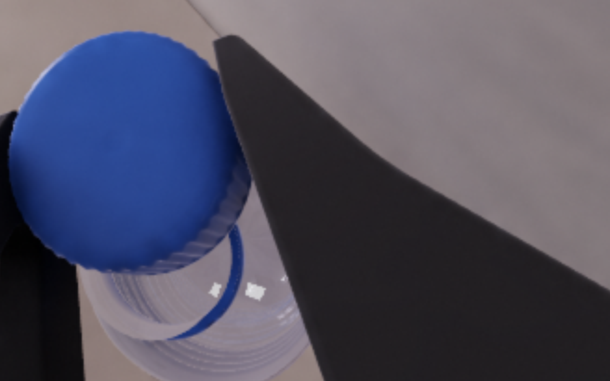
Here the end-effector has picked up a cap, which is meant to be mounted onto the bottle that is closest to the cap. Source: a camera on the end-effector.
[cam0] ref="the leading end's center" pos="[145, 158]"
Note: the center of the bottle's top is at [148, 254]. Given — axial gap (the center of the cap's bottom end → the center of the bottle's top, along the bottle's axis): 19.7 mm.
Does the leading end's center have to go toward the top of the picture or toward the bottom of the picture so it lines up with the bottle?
Down
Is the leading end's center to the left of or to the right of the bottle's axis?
Right
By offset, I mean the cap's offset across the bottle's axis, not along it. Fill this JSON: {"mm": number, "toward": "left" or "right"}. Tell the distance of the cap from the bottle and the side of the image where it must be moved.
{"mm": 5, "toward": "left"}
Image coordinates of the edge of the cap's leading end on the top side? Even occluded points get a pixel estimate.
[146, 60]
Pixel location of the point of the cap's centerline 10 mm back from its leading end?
[121, 143]
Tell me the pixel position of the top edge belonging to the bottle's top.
[148, 177]
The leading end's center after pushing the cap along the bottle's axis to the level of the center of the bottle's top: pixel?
[176, 174]
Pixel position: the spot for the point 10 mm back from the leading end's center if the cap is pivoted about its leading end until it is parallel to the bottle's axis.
[122, 147]
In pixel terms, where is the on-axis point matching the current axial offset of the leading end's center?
[108, 260]
